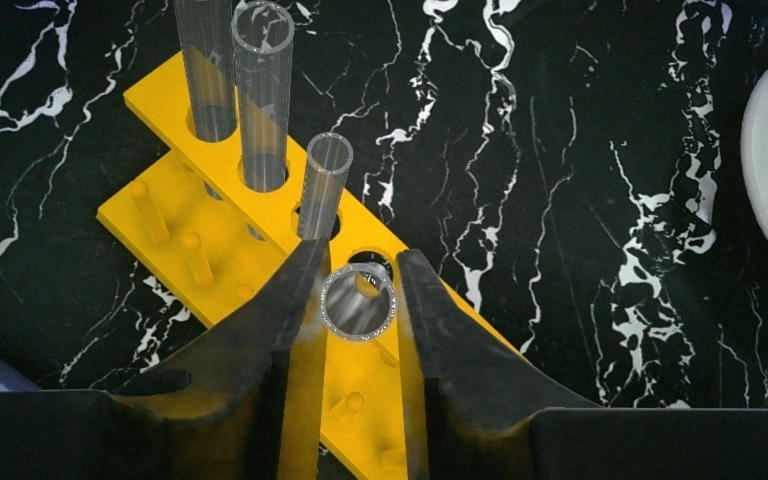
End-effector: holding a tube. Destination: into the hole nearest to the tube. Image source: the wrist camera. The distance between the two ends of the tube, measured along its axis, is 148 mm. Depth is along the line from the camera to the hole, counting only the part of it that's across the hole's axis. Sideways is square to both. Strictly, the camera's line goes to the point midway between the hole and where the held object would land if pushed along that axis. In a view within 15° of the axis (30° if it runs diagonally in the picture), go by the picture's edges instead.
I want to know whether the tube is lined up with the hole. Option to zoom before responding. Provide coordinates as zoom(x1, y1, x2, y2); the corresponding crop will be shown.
zoom(290, 220, 470, 400)
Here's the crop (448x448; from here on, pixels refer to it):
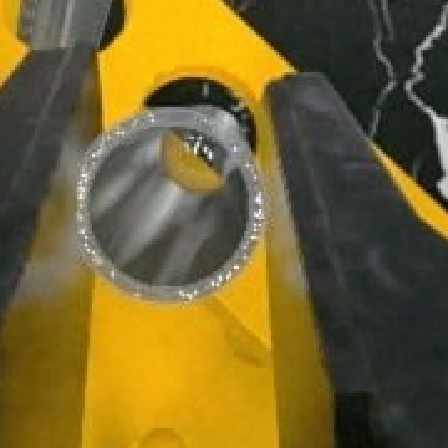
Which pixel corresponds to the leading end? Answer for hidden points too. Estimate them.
[202, 150]
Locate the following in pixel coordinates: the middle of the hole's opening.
[201, 125]
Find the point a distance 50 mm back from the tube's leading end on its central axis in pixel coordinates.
[195, 161]
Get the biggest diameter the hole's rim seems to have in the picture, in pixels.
131 px
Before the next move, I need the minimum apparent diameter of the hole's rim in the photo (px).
124 px
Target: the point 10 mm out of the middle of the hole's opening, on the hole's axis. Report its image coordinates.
[210, 109]
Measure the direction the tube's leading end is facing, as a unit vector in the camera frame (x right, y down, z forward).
[0.00, 0.03, 1.00]
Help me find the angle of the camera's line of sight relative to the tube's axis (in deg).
2°
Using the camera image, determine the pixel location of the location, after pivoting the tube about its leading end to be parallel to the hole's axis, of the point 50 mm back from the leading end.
[253, 57]
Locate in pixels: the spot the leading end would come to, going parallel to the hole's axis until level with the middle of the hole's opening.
[199, 155]
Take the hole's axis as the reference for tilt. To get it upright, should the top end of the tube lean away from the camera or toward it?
away
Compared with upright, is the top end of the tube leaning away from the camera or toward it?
toward
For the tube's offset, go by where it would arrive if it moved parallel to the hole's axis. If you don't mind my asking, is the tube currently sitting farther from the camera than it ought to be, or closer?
closer
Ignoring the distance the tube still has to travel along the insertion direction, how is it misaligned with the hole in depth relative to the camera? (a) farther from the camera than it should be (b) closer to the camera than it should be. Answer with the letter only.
b
